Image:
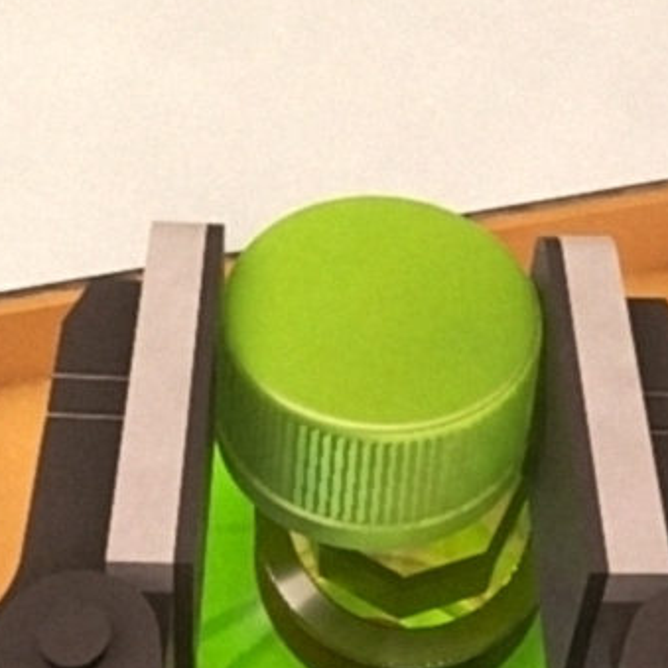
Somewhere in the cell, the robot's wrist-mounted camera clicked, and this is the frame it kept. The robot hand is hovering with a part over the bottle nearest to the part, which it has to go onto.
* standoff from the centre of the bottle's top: 13 mm
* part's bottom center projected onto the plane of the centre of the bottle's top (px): [368, 458]
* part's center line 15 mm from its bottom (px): [381, 309]
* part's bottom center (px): [371, 415]
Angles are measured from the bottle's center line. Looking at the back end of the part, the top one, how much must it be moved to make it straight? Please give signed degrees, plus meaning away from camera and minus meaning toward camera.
-20°
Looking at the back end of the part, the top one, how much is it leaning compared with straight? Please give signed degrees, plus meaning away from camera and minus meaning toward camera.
+20°
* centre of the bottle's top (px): [415, 466]
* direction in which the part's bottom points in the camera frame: [-0.08, 0.80, 0.60]
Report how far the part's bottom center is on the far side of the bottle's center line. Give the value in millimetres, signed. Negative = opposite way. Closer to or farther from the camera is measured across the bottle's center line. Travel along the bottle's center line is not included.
0
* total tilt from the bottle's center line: 20°
